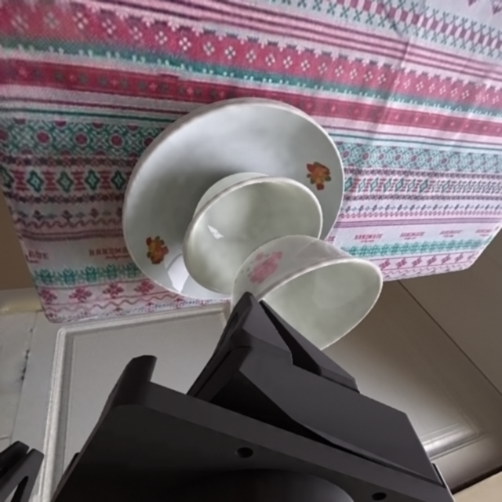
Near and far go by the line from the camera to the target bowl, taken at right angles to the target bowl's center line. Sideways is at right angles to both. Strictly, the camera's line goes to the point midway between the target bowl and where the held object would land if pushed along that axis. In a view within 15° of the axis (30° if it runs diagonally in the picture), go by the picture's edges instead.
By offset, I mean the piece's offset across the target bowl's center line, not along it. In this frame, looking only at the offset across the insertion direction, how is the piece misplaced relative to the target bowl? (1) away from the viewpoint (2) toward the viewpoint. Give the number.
1

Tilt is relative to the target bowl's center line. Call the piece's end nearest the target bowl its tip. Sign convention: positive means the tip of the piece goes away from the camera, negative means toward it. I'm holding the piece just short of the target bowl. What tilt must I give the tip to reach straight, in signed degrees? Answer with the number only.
4

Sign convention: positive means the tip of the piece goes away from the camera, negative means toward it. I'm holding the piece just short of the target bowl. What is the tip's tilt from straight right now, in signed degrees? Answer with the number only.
-4

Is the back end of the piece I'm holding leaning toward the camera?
No.

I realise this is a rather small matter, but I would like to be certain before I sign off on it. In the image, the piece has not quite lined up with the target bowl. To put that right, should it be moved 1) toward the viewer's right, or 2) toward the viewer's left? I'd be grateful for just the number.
2

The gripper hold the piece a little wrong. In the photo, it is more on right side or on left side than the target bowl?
Right side

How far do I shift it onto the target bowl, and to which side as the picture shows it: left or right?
4 mm to the left
